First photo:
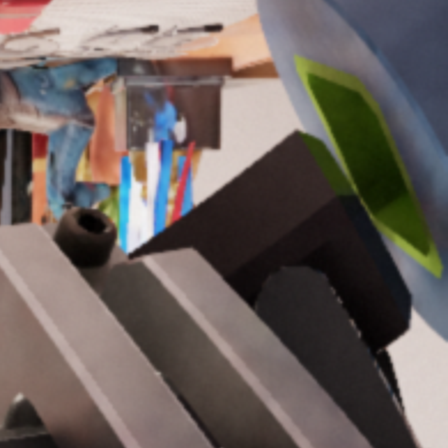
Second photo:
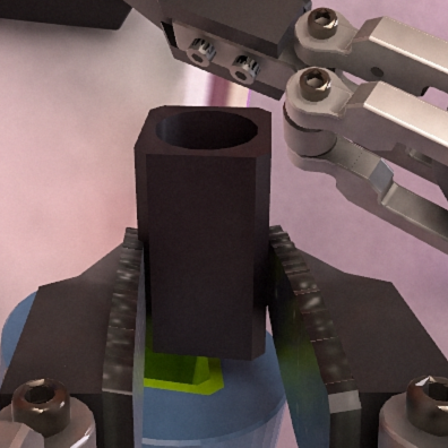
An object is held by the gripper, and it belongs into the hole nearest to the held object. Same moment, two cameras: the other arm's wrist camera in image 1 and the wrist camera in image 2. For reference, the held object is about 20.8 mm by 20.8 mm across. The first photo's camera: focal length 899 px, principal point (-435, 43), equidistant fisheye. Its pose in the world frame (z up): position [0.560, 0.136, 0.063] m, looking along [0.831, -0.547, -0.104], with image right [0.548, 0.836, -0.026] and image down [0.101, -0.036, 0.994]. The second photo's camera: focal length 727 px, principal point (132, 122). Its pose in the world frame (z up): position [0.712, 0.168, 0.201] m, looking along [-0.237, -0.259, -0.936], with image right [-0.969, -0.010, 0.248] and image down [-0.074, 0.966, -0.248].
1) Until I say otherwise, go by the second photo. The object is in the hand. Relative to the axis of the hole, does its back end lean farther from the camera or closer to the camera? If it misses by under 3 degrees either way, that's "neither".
Closer

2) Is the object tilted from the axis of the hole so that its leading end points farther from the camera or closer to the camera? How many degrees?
Farther, 7.8 degrees

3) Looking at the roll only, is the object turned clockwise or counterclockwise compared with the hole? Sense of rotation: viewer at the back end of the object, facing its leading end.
Clockwise

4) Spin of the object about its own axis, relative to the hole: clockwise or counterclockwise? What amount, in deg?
Clockwise, 8.2 degrees

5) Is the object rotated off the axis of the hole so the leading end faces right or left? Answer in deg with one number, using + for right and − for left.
9.2

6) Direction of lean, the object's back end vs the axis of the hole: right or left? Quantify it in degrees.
Left, 9.2 degrees

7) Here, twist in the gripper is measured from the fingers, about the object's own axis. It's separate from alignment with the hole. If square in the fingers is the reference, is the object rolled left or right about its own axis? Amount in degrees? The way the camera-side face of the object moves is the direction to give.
Left, 8.1 degrees

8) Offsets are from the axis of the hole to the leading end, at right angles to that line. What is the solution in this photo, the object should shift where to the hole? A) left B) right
A

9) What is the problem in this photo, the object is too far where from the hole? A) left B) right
B
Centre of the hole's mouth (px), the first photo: (367, 160)
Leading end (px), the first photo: (368, 216)
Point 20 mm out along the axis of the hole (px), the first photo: (237, 253)
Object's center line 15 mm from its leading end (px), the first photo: (262, 294)
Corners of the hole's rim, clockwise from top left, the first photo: (300, 69), (367, 95), (435, 264), (366, 211)
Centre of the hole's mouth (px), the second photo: (146, 341)
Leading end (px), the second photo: (206, 326)
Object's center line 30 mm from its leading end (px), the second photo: (206, 178)
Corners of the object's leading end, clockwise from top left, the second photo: (160, 291), (262, 298), (261, 368), (144, 358)
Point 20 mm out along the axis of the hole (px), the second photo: (162, 243)
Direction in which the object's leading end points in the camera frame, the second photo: [0.04, 0.93, 0.37]
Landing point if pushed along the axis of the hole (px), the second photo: (202, 352)
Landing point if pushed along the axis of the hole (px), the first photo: (405, 189)

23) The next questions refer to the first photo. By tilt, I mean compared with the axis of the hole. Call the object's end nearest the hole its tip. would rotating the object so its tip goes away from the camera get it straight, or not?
yes

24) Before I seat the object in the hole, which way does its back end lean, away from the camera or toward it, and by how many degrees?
Away from the camera, by 11.9 degrees.
